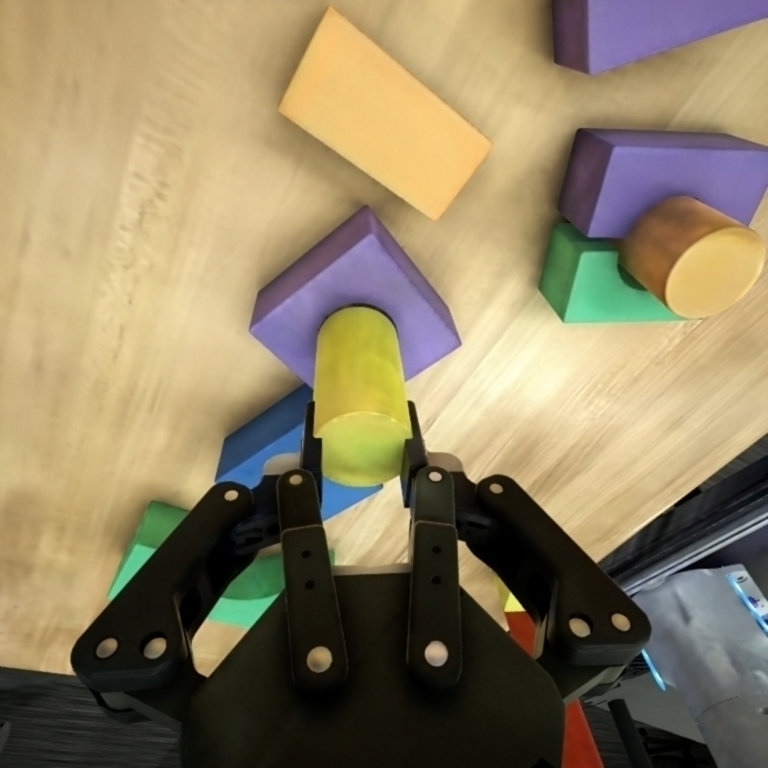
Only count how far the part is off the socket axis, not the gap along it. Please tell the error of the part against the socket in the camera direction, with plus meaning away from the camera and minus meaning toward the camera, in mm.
-2 mm
